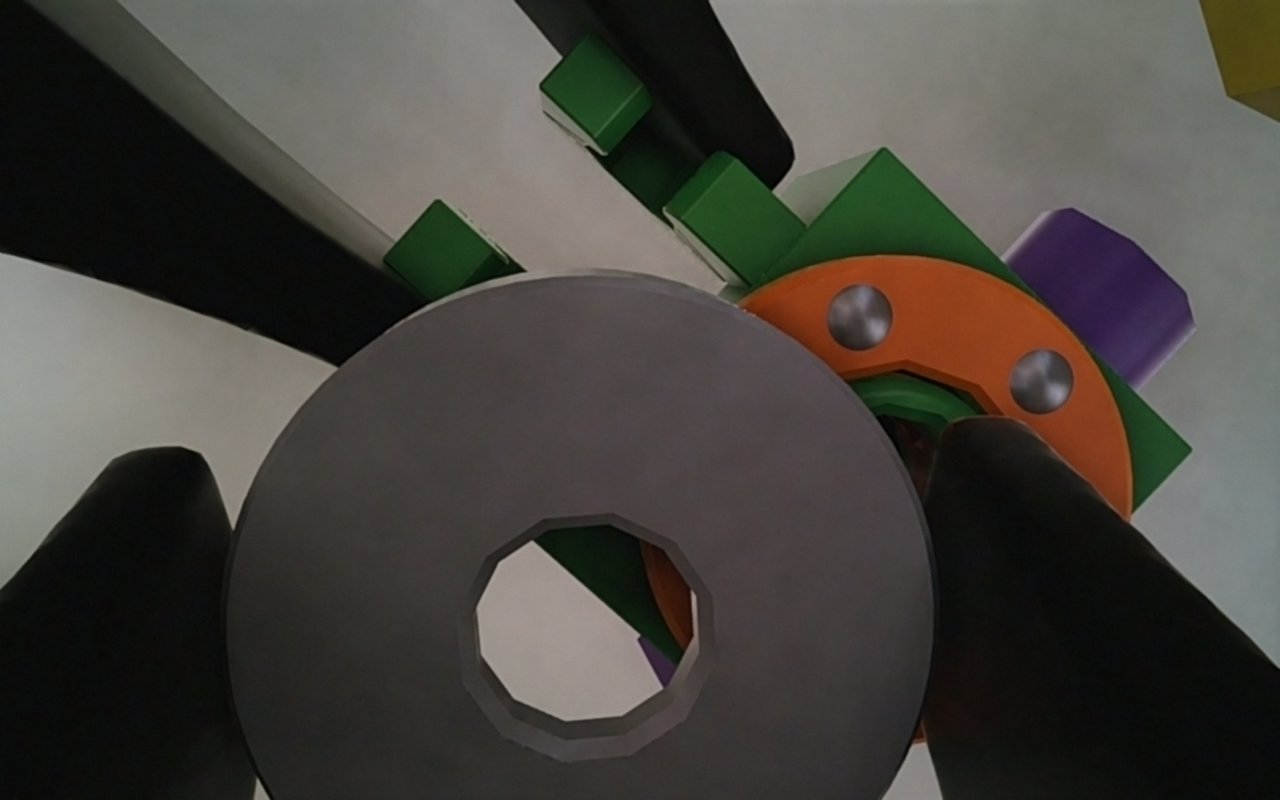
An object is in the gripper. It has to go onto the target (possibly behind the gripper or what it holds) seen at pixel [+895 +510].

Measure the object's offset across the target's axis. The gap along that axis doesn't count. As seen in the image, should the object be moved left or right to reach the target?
Right

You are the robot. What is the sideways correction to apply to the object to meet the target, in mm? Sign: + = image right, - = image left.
+25 mm

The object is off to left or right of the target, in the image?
Left

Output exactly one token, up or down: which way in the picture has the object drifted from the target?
down

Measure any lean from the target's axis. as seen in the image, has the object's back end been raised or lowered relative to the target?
it's been lowered.

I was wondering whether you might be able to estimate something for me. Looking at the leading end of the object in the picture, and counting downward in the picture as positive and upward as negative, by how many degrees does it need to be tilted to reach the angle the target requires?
+3°
